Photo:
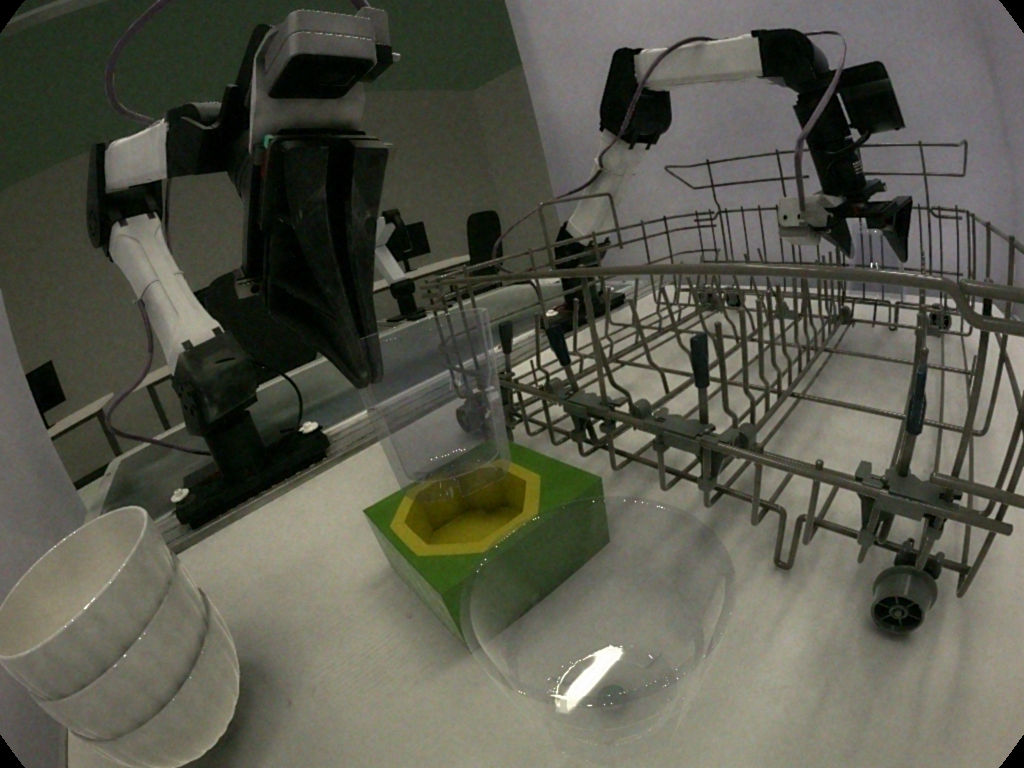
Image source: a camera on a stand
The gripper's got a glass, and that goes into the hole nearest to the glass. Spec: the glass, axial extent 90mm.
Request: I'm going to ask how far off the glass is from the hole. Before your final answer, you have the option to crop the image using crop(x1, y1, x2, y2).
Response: crop(260, 250, 620, 610)
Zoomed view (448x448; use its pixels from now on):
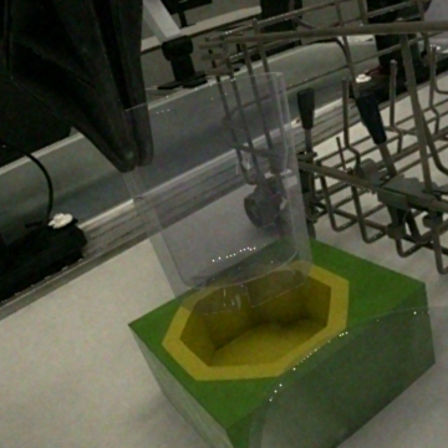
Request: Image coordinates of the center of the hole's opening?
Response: (255, 313)
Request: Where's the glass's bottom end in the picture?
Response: (246, 285)
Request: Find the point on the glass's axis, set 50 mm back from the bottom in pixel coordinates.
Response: (216, 182)
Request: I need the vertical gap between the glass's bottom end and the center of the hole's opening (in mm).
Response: 9 mm
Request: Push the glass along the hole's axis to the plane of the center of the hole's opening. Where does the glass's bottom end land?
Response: (251, 300)
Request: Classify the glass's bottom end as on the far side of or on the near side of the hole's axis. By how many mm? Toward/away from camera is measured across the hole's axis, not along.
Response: Far side, 12 mm
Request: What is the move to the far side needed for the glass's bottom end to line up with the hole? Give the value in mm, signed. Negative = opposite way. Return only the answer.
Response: -12
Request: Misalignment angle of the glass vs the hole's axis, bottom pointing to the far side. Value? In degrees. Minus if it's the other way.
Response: -14
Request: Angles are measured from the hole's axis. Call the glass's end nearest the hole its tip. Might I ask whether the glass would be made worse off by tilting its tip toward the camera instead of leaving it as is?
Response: Yes
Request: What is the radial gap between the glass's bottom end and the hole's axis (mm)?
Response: 12 mm
